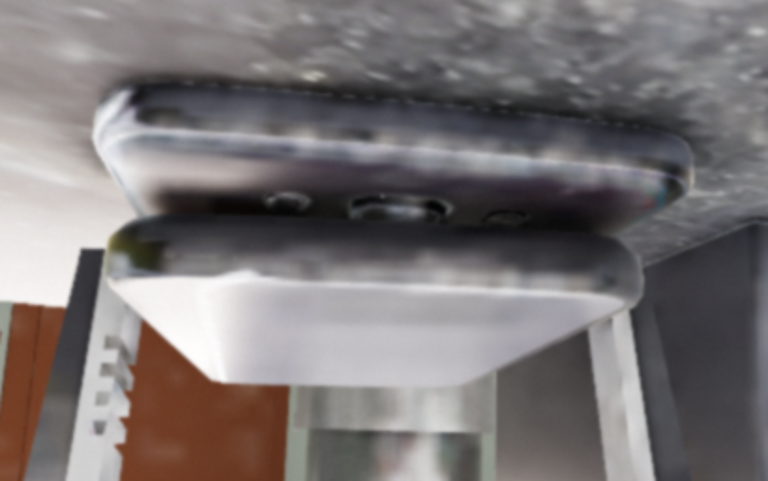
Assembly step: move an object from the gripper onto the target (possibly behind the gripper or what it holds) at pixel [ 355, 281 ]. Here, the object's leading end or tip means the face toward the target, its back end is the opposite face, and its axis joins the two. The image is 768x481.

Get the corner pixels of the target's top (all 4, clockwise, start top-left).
[94, 144], [705, 194], [450, 330], [202, 319]
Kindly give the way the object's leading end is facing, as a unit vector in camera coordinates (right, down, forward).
[0.01, -0.97, 0.24]
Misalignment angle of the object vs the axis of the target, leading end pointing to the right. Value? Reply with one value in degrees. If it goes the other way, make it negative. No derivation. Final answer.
-1
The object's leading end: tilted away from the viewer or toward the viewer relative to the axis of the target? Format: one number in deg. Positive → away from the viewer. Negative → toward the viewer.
+2
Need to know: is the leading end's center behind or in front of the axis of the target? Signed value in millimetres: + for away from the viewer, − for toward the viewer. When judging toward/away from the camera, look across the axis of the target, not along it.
+7
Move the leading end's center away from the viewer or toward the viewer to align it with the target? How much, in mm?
7 mm toward
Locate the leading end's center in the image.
[356, 312]
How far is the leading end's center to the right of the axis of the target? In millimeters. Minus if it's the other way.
0
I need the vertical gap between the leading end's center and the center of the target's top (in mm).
5
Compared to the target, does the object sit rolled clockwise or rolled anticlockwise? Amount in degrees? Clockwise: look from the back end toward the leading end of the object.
2° anticlockwise
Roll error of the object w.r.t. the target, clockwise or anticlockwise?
Anticlockwise
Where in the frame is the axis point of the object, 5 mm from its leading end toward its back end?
[355, 336]
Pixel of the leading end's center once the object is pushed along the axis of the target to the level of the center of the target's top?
[357, 287]
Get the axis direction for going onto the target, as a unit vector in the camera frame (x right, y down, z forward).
[0.02, -0.98, 0.21]
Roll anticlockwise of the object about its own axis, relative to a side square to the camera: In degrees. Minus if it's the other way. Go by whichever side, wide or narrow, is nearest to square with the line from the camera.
-3
